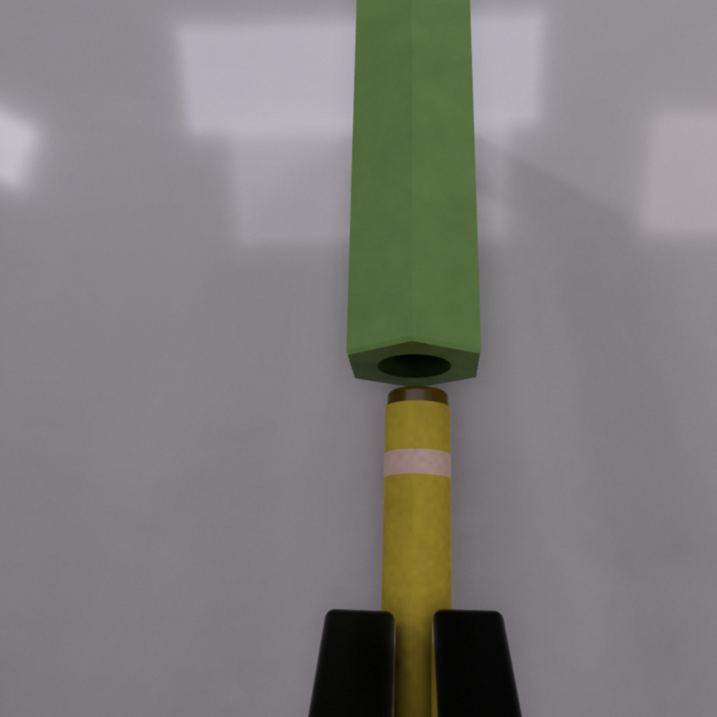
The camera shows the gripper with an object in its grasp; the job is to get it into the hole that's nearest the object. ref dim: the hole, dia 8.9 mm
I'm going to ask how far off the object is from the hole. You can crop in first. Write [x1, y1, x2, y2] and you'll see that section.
[170, 280, 600, 710]
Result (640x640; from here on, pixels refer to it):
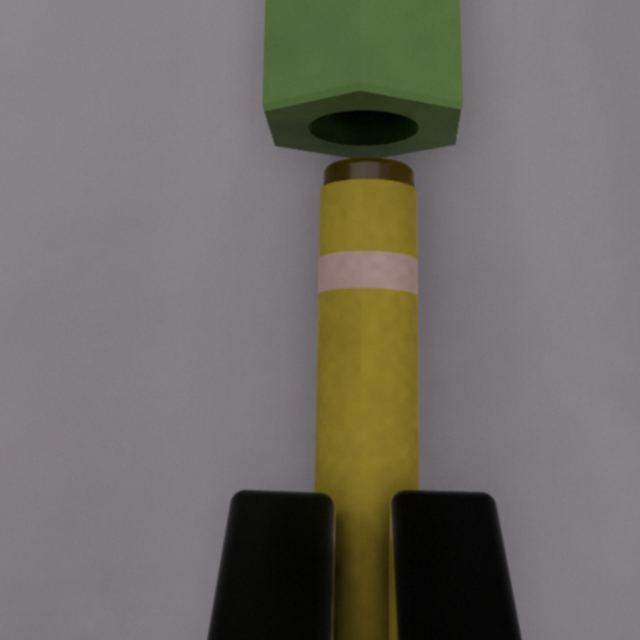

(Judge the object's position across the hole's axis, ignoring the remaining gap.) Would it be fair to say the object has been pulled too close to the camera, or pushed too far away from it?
pushed

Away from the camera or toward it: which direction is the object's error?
Away from the camera.

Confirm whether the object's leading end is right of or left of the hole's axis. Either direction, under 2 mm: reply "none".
none
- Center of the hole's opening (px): [363, 128]
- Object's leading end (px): [368, 168]
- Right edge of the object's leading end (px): [414, 168]
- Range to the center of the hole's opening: 9.3 cm
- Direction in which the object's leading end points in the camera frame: [0.03, -0.95, 0.31]

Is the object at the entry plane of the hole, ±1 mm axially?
No
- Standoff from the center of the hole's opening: 0.27 cm
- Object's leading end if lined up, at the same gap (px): [363, 160]
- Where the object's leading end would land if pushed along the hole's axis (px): [368, 137]
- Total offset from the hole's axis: 0.22 cm
